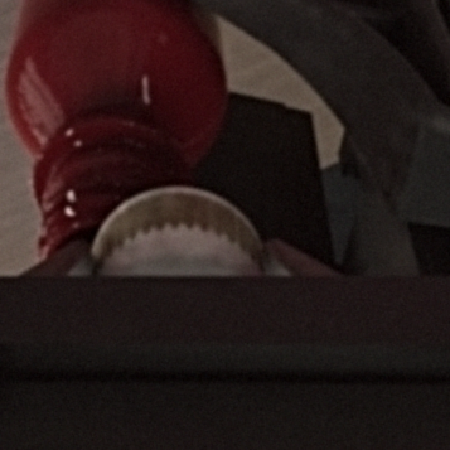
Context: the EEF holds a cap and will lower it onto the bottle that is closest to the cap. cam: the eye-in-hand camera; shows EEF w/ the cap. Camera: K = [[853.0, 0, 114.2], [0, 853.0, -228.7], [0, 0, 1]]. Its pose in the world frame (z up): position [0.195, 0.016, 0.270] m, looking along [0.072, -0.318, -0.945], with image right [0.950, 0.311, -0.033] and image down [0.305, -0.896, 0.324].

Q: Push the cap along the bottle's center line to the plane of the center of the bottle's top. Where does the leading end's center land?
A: (176, 234)
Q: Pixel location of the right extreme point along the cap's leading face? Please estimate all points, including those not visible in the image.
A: (265, 268)
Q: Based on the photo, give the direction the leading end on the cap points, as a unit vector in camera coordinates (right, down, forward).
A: [0.03, -0.12, 0.99]
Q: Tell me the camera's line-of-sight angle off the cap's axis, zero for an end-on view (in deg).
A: 37.0 degrees
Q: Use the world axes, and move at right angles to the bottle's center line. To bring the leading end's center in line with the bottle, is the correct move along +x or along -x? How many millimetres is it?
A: -x, 9.0 mm
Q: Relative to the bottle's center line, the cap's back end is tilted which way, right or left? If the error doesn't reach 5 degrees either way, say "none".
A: none
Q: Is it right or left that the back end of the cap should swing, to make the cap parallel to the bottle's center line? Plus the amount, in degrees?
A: left, 0.2 degrees
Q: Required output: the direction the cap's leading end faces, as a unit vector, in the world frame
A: [0.06, -0.20, -0.98]
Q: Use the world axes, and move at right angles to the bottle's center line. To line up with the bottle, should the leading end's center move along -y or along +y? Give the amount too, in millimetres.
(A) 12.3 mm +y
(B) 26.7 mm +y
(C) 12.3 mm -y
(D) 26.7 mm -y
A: C
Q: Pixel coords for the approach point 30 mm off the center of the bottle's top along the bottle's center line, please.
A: (100, 442)
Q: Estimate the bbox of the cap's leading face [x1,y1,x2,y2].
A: [90, 186, 264, 346]
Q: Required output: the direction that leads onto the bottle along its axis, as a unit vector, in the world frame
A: [0.00, 0.00, -1.00]
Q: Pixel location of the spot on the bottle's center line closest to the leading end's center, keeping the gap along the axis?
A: (106, 303)
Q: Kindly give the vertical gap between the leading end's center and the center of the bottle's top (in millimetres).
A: 6.8 mm
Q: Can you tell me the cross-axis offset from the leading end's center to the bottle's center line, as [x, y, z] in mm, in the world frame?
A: [-9.0, -12.3, 0.0]
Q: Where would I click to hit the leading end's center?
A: (177, 267)
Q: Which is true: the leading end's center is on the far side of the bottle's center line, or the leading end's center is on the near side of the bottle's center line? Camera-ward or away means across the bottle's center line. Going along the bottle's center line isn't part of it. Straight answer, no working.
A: near side
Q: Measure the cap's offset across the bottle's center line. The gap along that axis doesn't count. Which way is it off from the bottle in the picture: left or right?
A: Right
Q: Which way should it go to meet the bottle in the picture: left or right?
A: Left
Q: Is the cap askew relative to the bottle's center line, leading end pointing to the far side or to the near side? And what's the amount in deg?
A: far side, 12.1 degrees
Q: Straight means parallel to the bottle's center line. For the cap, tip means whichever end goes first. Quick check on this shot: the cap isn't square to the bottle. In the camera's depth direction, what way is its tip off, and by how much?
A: Away from the camera, 12.1°
